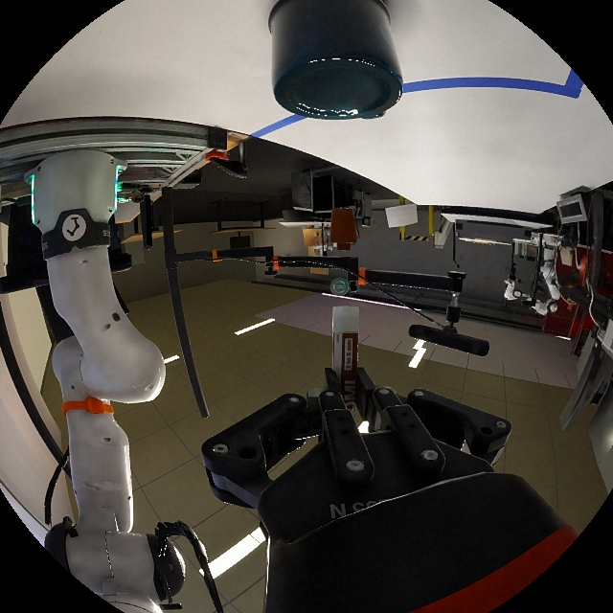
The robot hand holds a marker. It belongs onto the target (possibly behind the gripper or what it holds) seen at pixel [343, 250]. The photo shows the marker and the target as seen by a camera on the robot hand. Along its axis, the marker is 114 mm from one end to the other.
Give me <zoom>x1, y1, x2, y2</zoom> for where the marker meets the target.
<zoom>280, 190, 450, 360</zoom>
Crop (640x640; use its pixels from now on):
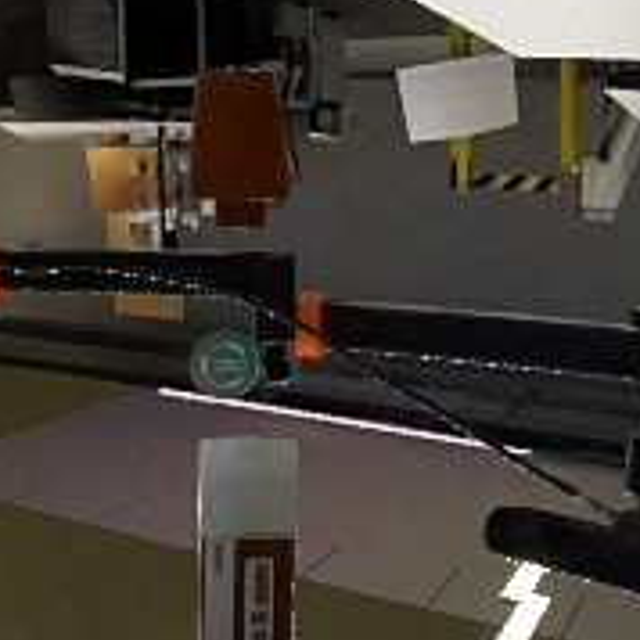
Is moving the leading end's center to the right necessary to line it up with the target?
No
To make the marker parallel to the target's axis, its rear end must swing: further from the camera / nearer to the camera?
Further
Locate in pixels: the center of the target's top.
(240, 226)
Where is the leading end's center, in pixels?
(249, 440)
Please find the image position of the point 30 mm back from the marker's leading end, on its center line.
(245, 607)
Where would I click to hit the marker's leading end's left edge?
(199, 440)
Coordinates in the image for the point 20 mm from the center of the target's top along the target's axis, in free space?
(241, 334)
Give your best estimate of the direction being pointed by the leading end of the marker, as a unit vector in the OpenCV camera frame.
[0.02, -1.00, 0.07]
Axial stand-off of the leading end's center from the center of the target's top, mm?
37.6 mm
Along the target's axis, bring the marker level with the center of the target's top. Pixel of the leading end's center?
(248, 230)
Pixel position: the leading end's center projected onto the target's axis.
(241, 425)
